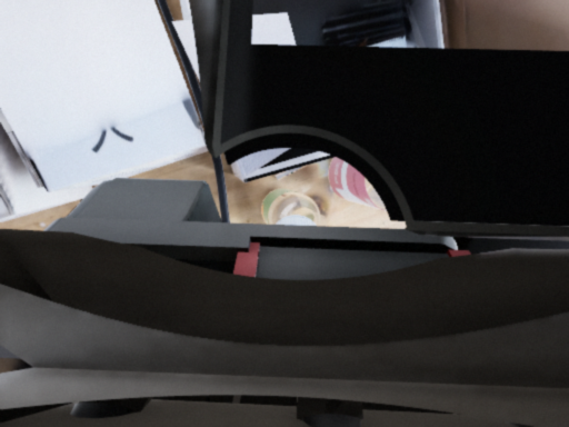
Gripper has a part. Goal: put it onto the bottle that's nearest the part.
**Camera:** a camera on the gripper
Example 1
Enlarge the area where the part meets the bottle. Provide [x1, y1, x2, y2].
[190, 130, 340, 280]
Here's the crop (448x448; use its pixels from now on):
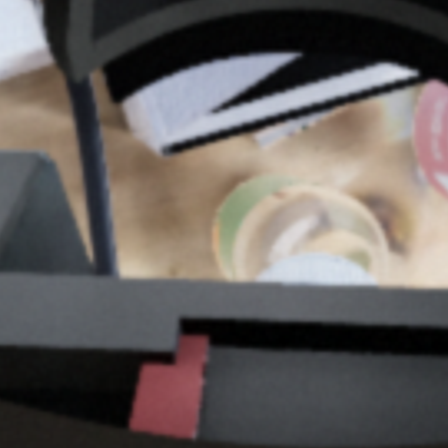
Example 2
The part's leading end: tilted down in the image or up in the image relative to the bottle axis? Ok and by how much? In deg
2° up
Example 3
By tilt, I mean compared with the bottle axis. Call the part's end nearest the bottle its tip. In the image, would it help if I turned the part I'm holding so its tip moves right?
No
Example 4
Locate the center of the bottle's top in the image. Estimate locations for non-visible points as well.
[363, 294]
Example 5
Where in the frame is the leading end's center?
[314, 328]
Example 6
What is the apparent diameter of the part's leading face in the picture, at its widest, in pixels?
156
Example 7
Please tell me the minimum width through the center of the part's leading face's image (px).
148
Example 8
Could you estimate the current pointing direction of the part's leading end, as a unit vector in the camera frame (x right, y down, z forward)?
[0.02, -0.21, 0.98]
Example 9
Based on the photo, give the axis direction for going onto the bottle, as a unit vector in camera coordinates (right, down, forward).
[-0.25, -0.17, 0.95]
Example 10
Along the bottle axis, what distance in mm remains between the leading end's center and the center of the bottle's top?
30.0 mm
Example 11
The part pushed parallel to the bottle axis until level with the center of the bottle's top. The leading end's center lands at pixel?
[277, 294]
